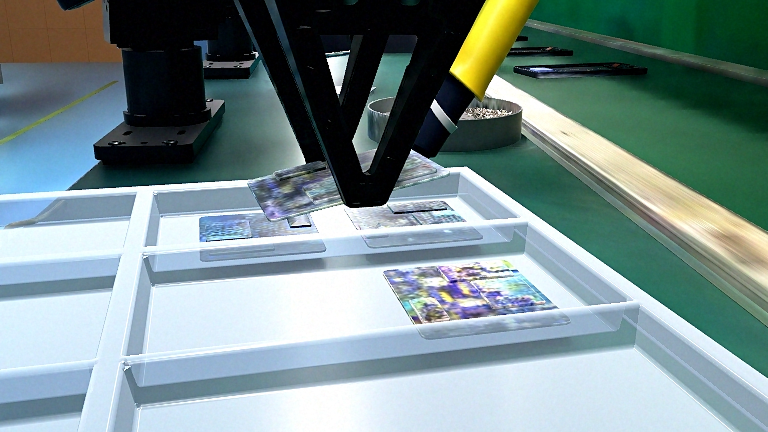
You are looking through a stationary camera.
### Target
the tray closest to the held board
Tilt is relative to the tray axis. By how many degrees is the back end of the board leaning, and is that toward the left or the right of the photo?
10°, toward the left.
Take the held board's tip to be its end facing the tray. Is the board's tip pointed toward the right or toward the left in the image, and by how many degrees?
Toward the right, 10°
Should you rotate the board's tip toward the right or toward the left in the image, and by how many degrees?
Toward the left, 10°
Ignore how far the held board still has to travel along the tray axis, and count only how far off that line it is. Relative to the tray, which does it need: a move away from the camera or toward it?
toward
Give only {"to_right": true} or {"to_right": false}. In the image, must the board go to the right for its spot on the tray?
{"to_right": true}
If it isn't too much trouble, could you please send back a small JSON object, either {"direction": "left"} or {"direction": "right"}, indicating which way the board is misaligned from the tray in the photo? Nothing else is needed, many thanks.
{"direction": "left"}
